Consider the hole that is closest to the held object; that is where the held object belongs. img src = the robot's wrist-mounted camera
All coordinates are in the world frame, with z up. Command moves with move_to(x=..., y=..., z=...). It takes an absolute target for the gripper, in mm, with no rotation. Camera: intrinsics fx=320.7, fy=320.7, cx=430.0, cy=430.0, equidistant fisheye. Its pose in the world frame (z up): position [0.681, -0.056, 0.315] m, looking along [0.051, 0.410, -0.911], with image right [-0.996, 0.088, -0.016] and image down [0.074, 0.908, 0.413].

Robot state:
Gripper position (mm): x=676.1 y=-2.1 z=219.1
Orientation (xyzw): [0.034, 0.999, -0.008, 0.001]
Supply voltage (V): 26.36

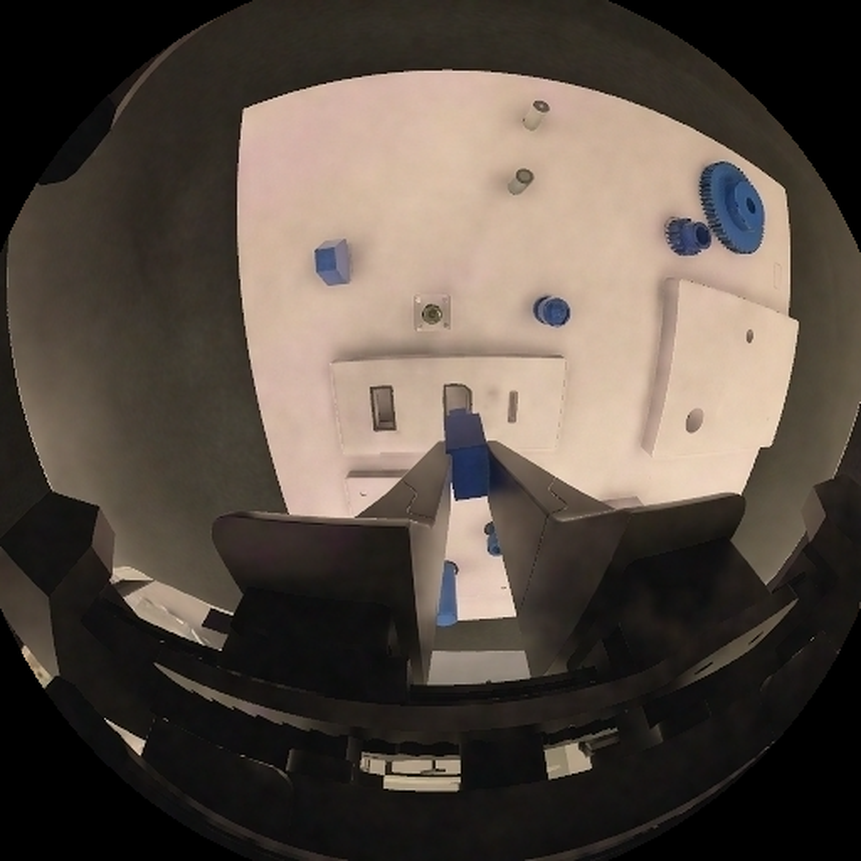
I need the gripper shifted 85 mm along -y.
move_to(x=676.1, y=-87.1, z=219.1)
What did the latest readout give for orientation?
[0.034, 0.999, -0.008, 0.001]
